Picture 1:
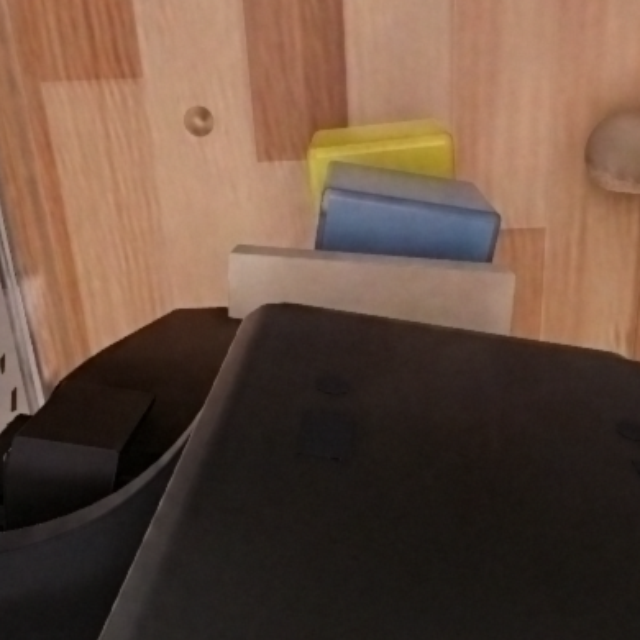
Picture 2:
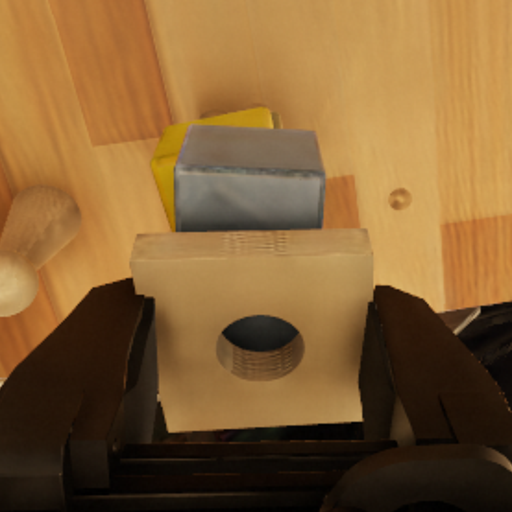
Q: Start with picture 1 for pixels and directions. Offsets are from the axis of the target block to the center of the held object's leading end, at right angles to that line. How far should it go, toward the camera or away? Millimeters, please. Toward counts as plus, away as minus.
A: -1 mm
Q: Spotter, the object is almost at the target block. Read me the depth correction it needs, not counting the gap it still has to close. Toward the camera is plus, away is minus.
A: -1 mm
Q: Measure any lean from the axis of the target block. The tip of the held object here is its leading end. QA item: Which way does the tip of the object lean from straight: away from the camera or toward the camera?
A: The tip leans 6.9° away from the camera.
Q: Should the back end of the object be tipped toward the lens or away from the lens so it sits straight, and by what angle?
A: Away from the lens, 6.9°
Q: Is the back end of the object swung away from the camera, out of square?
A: No
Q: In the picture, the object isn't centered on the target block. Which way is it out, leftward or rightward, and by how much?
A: Leftward, 3 mm
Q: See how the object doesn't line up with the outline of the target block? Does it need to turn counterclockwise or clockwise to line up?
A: clockwise
